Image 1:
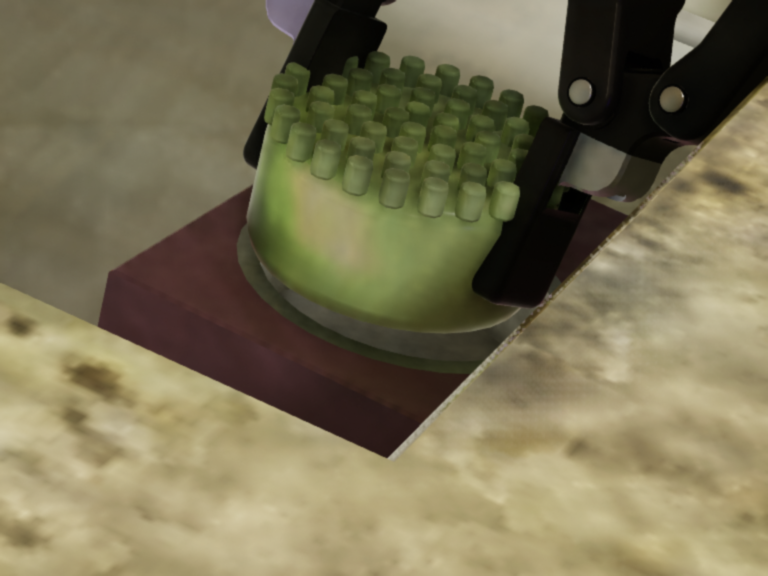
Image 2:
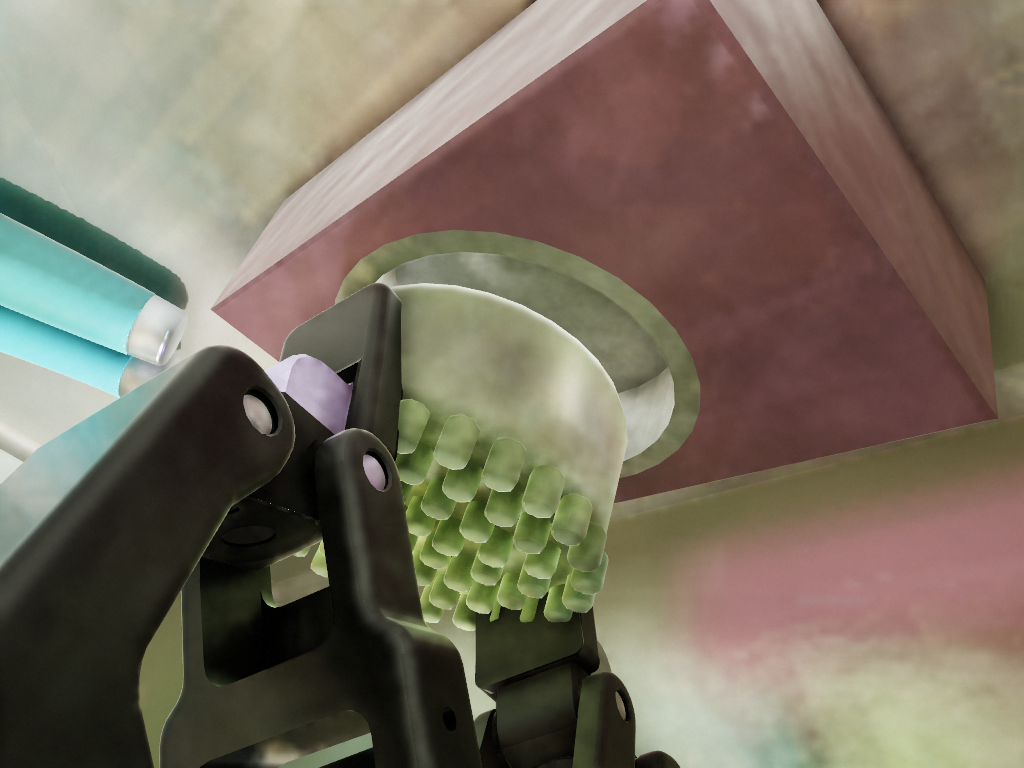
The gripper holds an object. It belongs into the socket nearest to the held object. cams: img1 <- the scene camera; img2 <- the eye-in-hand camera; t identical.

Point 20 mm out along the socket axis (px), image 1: (428, 195)
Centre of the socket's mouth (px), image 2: (510, 376)
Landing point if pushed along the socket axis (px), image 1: (382, 282)
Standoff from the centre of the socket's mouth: 4 mm
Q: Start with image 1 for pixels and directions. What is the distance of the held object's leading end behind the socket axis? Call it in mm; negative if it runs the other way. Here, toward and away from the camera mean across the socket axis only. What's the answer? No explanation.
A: -4
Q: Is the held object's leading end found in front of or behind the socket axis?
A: In front
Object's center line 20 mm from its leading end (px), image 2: (442, 475)
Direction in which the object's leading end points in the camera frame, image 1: [-0.22, 0.86, 0.45]
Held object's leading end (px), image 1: (387, 266)
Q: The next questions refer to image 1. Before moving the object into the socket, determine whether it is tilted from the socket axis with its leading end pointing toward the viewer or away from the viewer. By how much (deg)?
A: 1 deg toward
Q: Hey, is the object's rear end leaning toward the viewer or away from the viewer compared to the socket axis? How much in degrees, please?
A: 1 deg away
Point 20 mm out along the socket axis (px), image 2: (480, 460)
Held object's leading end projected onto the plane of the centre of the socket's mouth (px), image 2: (480, 376)
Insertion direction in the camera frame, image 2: [0.27, -0.76, 0.59]
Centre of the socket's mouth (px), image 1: (406, 278)
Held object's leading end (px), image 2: (474, 391)
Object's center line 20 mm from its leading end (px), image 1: (408, 181)
